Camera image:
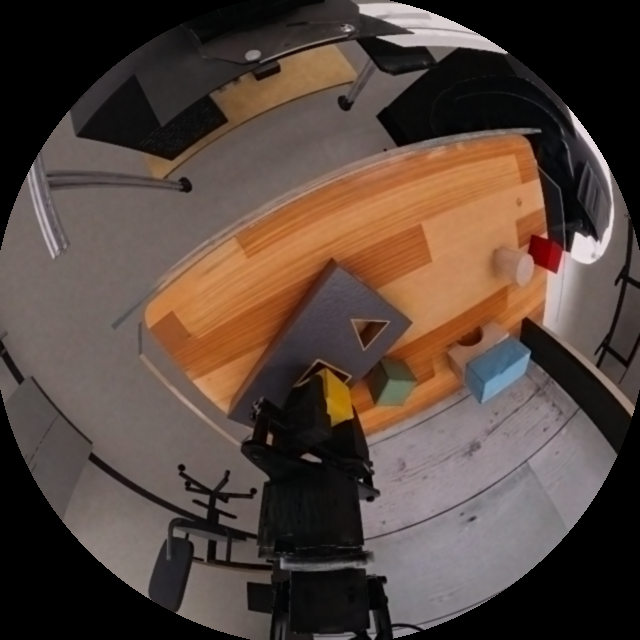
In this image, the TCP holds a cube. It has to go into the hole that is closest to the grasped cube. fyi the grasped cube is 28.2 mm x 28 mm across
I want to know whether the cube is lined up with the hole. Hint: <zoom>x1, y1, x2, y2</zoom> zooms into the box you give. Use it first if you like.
<zoom>280, 320, 380, 420</zoom>
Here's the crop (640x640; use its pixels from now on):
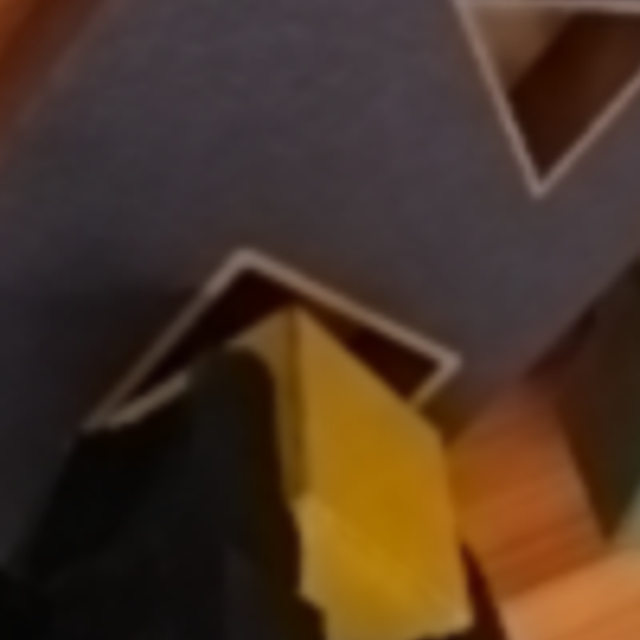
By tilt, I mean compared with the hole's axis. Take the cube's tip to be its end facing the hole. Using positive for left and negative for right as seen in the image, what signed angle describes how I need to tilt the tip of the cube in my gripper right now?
5°
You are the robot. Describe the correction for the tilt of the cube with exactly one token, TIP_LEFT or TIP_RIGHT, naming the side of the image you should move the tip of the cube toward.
TIP_LEFT
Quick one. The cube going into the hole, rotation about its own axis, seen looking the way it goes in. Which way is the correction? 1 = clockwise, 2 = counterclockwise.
2
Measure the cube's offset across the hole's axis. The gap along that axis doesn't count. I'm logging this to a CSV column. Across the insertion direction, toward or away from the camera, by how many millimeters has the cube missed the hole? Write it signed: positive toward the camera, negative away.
-3
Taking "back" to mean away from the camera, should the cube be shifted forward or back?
forward
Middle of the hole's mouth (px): [271, 398]
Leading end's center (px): [274, 426]
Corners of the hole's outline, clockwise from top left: [243, 262], [444, 363], [296, 512], [98, 428]
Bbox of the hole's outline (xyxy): [98, 262, 444, 512]
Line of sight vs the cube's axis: 44°
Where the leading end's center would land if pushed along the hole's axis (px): [272, 417]
